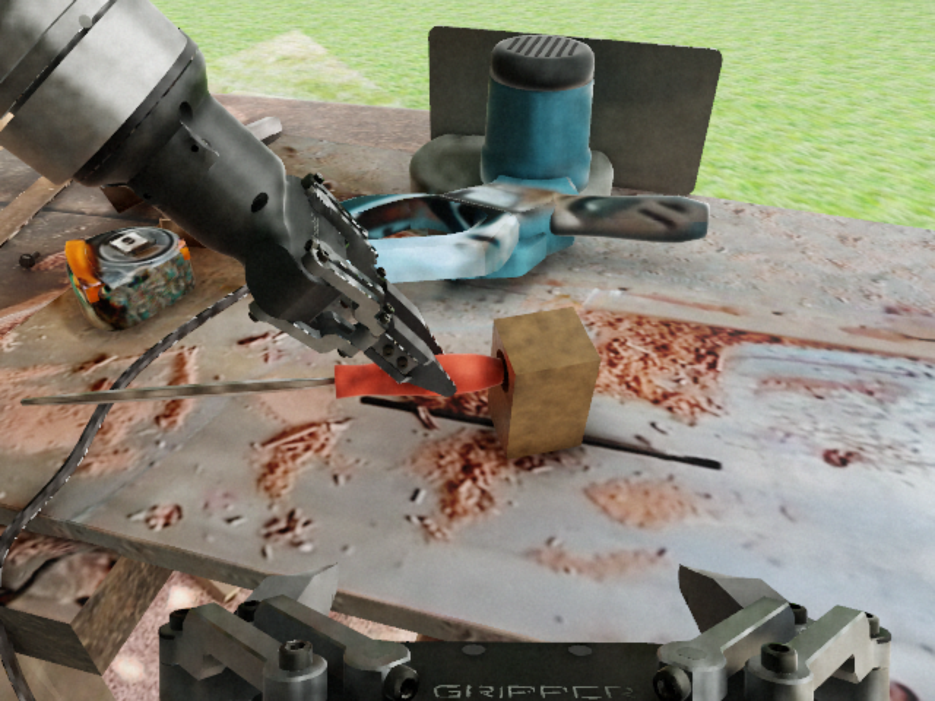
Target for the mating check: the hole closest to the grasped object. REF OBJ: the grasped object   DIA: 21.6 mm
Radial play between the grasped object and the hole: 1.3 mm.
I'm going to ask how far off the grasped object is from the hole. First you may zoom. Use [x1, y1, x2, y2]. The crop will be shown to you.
[350, 280, 520, 450]
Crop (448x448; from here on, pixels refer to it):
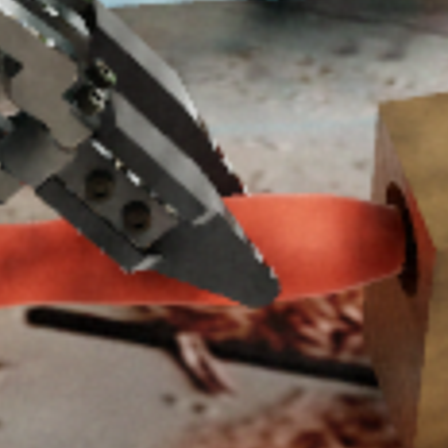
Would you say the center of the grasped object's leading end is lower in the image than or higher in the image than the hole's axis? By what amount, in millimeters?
0.2 mm higher
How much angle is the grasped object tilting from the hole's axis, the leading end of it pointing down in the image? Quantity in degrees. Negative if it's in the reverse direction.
6.0
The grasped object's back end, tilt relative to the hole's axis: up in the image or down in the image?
up
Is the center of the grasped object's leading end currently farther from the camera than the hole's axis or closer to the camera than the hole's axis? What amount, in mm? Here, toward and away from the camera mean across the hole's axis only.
Hard to tell from this view: somewhere between 11.0 mm closer and 4.0 mm farther. A closer look or another angle would help.
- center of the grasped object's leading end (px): [396, 239]
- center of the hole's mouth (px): [401, 239]
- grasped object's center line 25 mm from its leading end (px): [276, 247]
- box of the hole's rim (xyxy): [384, 181, 419, 298]
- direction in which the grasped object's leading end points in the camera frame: [0.98, -0.06, 0.19]
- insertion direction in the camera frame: [0.97, -0.16, 0.19]
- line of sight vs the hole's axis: 76.5°
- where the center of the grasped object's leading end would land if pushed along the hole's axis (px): [401, 238]
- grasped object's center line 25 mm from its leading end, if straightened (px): [277, 260]
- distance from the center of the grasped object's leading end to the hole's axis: 0.4 mm
